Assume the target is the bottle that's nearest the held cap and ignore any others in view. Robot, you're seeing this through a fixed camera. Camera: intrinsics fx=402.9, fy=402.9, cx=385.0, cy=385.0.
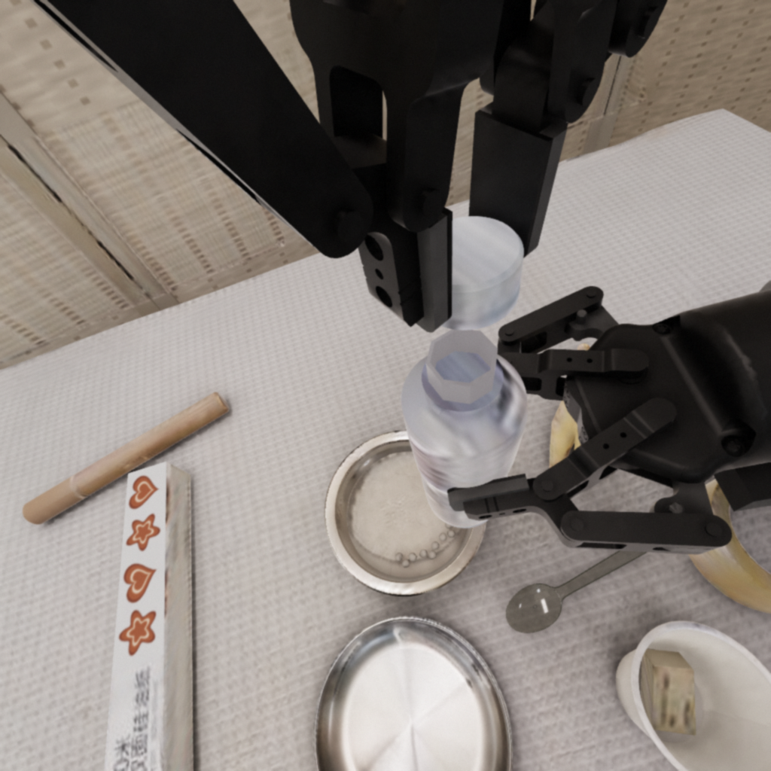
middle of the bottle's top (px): (461, 355)
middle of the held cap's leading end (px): (467, 292)
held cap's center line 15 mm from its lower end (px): (465, 253)
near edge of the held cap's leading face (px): (466, 330)
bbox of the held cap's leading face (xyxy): [417, 258, 519, 330]
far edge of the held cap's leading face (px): (467, 258)
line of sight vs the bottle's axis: 34°
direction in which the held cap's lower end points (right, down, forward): [0.19, 0.55, 0.81]
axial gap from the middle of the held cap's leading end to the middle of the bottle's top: 25.6 mm
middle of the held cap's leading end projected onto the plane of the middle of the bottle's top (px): (466, 341)
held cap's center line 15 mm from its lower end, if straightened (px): (467, 254)

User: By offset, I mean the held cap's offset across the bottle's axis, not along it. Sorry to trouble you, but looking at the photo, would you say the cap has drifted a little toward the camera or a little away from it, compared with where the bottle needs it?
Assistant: away

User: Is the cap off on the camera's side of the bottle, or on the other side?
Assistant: the other side

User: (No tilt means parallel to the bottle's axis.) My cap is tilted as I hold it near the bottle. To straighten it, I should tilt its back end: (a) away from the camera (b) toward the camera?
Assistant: b

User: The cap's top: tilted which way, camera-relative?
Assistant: Away from the camera.

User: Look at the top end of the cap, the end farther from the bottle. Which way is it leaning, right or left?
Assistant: Left

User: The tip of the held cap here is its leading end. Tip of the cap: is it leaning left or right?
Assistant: Right.
